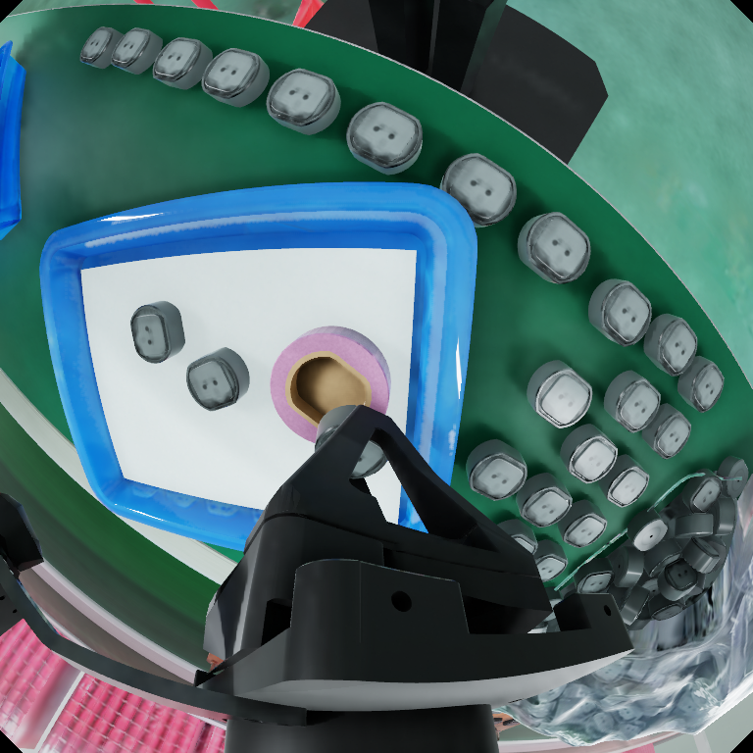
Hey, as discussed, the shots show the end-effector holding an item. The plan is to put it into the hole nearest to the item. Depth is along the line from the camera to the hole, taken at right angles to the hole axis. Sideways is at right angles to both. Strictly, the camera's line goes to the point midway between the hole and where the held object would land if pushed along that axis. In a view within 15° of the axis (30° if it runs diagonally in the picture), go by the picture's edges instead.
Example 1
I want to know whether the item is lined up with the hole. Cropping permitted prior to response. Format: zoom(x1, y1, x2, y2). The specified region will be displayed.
zoom(260, 310, 480, 530)
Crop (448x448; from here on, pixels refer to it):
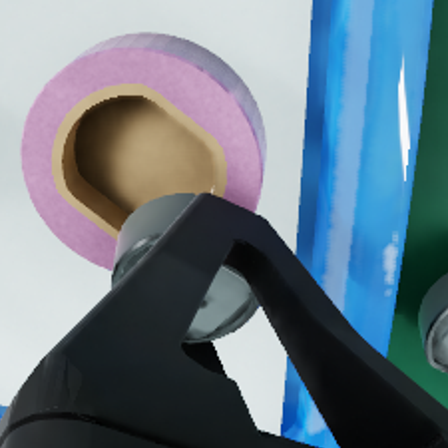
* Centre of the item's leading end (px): [188, 248]
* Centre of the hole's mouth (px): [136, 170]
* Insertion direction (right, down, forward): [0.09, -0.34, 0.94]
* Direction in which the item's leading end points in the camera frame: [-0.03, -0.50, 0.86]
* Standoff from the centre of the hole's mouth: 4.1 mm
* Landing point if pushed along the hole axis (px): [191, 238]

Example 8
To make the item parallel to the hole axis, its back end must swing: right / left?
Left

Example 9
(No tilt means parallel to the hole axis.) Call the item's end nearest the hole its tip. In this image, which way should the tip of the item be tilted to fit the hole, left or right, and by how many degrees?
Right, 10 degrees

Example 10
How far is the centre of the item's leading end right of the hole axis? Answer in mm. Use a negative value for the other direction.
15.2

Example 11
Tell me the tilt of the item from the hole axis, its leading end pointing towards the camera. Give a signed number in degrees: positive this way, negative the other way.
7

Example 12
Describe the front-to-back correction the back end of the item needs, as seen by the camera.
Leaning toward the camera

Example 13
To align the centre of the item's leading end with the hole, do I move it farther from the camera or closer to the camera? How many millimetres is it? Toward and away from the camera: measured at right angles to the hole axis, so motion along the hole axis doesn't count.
Closer, 9.1 mm
